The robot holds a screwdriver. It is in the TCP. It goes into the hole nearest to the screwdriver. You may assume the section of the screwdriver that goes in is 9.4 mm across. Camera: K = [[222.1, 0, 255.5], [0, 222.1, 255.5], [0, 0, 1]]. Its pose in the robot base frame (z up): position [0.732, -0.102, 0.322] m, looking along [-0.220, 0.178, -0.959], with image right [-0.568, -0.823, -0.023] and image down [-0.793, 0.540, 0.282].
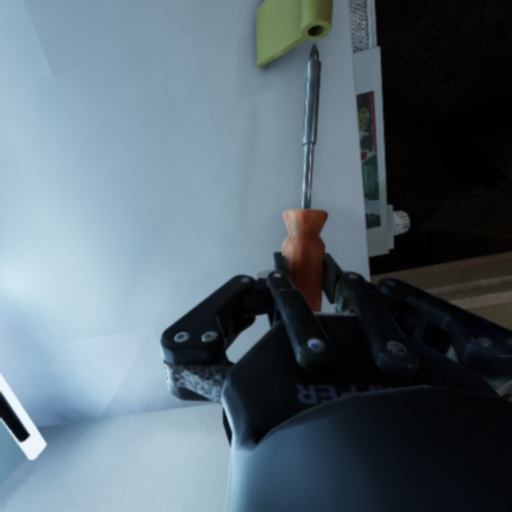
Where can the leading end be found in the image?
(314, 44)
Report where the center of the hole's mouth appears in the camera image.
(316, 31)
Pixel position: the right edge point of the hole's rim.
(324, 29)
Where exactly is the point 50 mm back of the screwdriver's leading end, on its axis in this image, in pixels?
(309, 130)
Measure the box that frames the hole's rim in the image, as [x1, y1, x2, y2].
[307, 25, 324, 36]
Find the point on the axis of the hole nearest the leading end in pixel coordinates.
(315, 43)
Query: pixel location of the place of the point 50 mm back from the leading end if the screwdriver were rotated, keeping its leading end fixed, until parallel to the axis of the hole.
(310, 133)
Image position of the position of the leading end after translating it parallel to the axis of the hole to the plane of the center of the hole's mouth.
(315, 31)
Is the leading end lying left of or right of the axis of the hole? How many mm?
left, 0.6 mm
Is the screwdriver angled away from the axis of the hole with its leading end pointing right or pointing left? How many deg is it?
0°
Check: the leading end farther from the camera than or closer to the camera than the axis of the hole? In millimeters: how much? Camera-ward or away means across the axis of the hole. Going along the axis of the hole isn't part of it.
farther, 0.4 mm
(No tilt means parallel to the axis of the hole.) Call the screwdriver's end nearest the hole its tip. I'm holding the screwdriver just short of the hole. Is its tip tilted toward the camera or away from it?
Away from the camera.
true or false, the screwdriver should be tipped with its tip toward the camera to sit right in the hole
true
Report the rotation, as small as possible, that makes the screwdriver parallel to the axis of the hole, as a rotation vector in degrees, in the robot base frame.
[-4, -6, 2]
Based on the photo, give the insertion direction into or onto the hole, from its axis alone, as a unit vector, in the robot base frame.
[0.83, -0.56, 0.00]
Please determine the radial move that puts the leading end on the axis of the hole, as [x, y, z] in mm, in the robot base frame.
[-0.3, -0.4, 0.5]
